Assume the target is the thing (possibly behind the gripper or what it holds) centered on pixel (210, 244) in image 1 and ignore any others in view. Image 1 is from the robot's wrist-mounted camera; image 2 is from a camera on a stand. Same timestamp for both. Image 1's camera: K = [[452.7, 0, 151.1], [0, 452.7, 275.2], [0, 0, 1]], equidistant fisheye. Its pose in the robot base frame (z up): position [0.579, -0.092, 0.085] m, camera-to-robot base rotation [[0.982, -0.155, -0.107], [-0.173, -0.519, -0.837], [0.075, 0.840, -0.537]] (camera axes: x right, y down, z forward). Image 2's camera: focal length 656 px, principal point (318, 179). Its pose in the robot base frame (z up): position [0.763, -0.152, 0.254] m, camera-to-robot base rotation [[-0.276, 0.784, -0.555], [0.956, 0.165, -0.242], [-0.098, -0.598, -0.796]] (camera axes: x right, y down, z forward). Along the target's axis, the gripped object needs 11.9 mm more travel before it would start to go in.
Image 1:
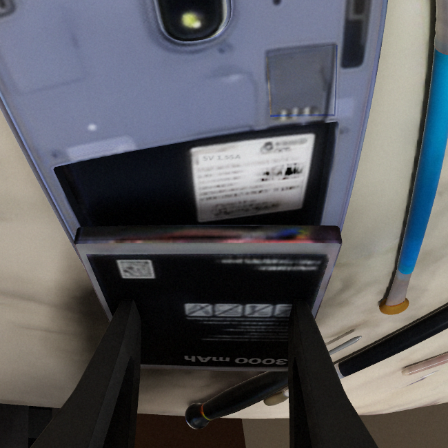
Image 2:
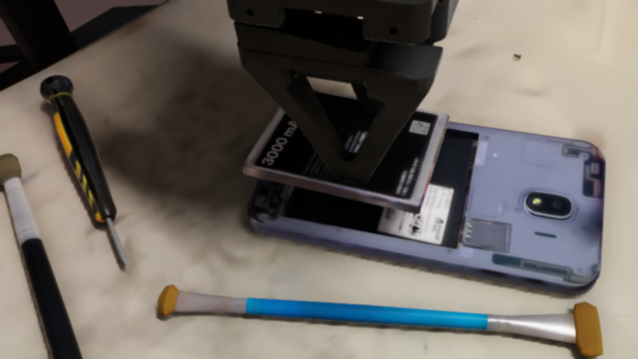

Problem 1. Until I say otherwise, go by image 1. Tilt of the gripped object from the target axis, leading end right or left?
right
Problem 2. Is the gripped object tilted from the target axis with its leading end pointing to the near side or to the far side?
far side
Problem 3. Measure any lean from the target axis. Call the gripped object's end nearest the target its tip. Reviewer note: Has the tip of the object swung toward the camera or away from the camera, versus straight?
The tip has swung 2° away from the camera.
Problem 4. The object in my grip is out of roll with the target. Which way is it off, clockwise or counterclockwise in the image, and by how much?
Clockwise, by 2°.
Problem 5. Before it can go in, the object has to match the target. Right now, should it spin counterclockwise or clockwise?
counterclockwise
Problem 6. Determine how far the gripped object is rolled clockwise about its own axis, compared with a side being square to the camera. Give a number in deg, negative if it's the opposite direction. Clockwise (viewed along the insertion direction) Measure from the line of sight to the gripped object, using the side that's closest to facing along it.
-2
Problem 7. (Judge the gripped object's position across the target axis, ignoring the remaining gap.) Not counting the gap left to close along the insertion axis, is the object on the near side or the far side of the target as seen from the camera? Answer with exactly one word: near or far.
far
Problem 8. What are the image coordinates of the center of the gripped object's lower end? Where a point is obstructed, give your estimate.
(210, 308)
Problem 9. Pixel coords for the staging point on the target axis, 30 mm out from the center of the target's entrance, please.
(227, 340)
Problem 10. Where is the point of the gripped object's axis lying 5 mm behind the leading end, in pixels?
(210, 322)
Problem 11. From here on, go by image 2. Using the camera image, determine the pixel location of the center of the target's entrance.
(383, 173)
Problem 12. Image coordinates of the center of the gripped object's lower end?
(349, 147)
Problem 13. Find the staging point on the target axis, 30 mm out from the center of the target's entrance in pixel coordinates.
(381, 131)
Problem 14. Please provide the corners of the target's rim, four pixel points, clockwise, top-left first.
(320, 109), (480, 132), (458, 250), (280, 216)
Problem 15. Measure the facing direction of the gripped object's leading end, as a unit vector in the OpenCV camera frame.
[0.02, 0.71, 0.70]
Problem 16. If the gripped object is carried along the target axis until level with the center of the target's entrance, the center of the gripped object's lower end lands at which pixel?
(351, 163)
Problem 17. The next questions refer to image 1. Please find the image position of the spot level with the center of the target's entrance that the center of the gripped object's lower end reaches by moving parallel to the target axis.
(205, 275)
